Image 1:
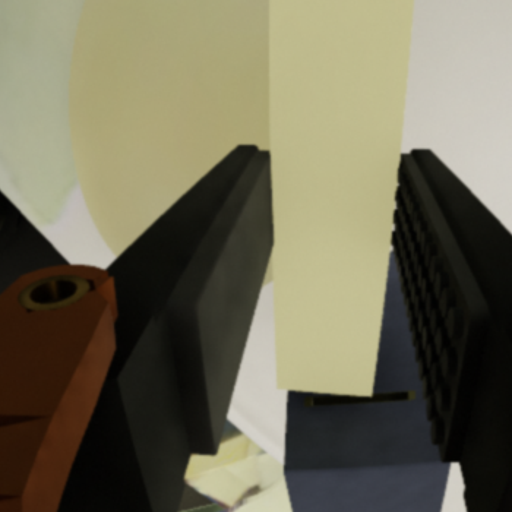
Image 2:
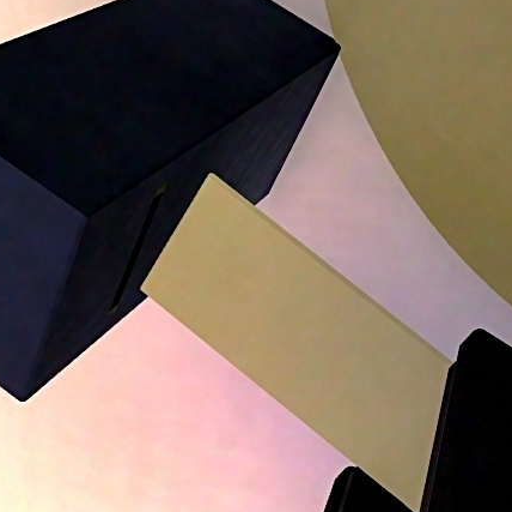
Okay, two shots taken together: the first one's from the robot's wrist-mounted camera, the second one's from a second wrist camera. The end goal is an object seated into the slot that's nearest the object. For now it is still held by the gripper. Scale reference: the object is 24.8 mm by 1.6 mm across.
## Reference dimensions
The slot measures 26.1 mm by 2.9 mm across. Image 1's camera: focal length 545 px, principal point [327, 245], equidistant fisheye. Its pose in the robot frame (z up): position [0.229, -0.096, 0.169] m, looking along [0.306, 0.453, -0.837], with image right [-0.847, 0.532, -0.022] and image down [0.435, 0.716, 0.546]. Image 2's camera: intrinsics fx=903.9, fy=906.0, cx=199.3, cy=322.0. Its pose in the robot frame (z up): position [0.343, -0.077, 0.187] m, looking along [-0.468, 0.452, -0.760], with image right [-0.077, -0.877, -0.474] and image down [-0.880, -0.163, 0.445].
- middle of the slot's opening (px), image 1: [360, 398]
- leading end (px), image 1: [324, 391]
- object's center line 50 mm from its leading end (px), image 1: [331, 226]
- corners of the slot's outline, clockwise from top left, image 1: [311, 397], [407, 391], [409, 399], [311, 405]
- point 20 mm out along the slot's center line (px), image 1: [358, 345]
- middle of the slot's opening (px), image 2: [135, 254]
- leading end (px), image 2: [173, 233]
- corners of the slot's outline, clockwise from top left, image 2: [154, 197], [163, 190], [118, 303], [109, 311]
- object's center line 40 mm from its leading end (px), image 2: [373, 393]
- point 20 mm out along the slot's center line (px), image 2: [231, 321]
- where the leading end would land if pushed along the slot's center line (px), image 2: [147, 215]
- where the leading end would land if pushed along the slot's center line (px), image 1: [325, 404]
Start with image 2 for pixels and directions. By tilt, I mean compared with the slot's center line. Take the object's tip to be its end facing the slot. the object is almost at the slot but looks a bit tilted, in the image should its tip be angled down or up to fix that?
its tip should be angled down.
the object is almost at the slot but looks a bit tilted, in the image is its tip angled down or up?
its tip is angled up.
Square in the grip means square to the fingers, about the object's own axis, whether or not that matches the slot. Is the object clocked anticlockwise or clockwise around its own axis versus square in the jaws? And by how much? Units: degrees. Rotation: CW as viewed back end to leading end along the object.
clockwise, 3 degrees
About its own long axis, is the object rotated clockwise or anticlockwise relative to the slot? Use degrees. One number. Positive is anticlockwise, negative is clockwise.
-6
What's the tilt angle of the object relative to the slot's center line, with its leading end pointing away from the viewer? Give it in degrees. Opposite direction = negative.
-3
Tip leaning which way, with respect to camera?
Toward the camera.
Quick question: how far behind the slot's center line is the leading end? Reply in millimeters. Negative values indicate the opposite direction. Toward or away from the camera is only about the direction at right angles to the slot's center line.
-7.0
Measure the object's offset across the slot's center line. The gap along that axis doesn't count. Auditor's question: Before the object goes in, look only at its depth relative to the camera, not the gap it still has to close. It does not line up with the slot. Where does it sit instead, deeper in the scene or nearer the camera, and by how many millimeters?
Nearer the camera, 7.0 mm
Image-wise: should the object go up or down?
Down
